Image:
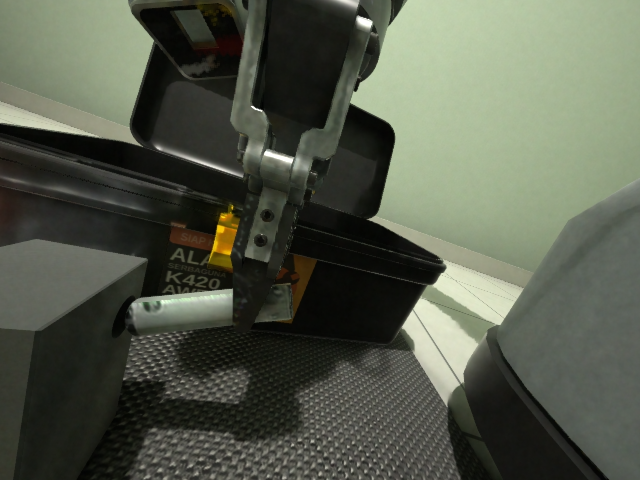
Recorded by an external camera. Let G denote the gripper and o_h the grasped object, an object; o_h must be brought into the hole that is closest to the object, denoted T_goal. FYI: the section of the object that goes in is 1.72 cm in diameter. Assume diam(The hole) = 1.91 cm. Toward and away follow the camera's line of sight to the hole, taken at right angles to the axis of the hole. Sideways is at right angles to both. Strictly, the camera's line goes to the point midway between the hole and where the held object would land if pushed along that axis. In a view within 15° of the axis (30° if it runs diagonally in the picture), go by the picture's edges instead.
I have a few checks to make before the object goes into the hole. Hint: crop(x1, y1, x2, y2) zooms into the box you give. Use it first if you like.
crop(50, 190, 270, 410)
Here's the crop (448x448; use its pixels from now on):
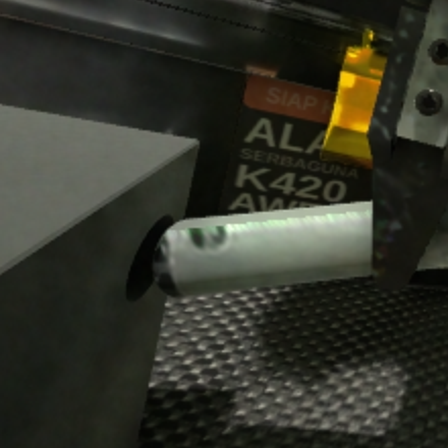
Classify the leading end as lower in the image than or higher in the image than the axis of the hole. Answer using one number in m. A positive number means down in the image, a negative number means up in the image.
-0.0004
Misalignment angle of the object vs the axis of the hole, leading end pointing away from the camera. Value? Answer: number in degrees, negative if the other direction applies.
21
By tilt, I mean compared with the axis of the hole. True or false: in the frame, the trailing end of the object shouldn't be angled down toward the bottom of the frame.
False
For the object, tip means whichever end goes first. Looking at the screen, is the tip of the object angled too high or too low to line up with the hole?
Too low
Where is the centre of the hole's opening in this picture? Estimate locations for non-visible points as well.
x=151, y=256
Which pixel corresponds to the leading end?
x=179, y=257
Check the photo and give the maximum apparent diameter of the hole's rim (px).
96 px
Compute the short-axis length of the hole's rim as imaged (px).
29 px
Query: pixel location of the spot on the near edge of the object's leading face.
x=150, y=258
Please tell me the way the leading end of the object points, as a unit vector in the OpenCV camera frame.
[-0.99, 0.08, -0.09]
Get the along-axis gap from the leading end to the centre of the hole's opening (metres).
0.0053 m
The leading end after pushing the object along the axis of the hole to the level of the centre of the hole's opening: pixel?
x=152, y=255
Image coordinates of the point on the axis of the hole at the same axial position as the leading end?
x=179, y=259
